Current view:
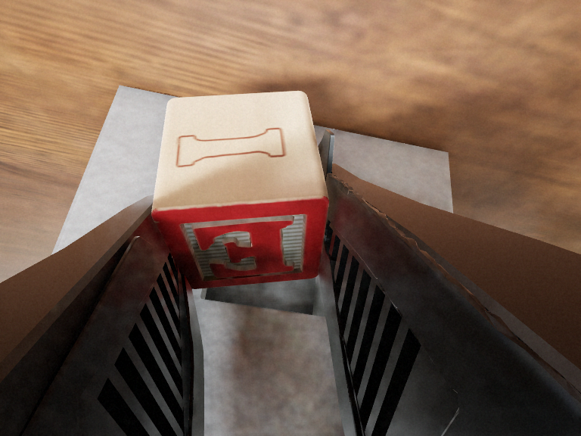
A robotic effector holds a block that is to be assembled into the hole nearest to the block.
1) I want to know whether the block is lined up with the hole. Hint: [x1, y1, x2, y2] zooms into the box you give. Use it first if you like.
[70, 30, 430, 390]
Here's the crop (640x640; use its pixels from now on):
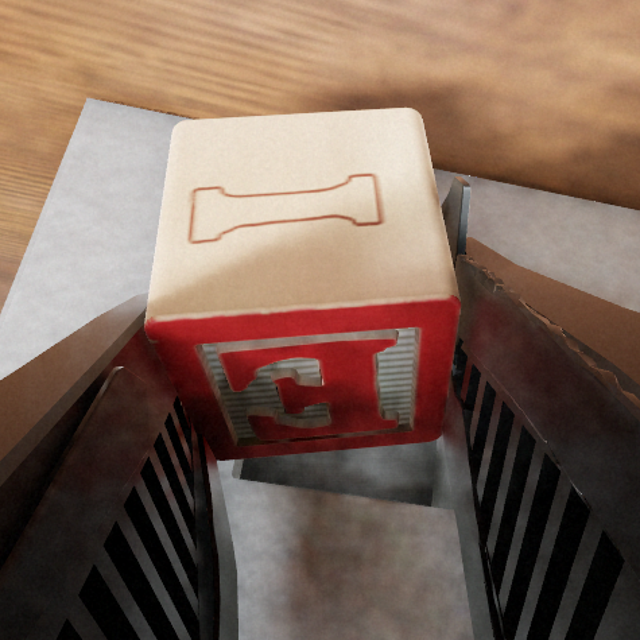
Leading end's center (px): (322, 357)
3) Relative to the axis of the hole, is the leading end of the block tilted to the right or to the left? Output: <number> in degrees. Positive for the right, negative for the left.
12
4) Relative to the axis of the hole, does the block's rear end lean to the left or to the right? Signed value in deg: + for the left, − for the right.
12
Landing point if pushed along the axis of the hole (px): (318, 372)
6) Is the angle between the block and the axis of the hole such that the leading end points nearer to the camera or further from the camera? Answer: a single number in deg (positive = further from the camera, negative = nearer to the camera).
-10
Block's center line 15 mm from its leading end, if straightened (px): (332, 311)
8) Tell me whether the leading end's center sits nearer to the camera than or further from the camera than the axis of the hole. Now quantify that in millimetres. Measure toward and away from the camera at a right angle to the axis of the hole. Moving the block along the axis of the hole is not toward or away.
0 mm
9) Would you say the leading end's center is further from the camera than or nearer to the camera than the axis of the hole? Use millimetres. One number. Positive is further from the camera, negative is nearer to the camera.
0
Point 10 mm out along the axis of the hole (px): (370, 364)
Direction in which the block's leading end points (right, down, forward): [-0.01, 0.59, 0.81]
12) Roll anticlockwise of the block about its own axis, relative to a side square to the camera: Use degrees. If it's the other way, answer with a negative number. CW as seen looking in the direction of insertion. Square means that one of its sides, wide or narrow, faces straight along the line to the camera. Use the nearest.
-4
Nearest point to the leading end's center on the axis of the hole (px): (366, 373)
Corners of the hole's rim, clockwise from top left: (273, 276), (469, 312), (456, 510), (230, 477)
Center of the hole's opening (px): (360, 388)
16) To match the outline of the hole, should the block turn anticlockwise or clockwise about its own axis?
Clockwise
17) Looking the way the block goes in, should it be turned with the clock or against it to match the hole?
With it
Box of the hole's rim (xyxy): [230, 276, 469, 510]
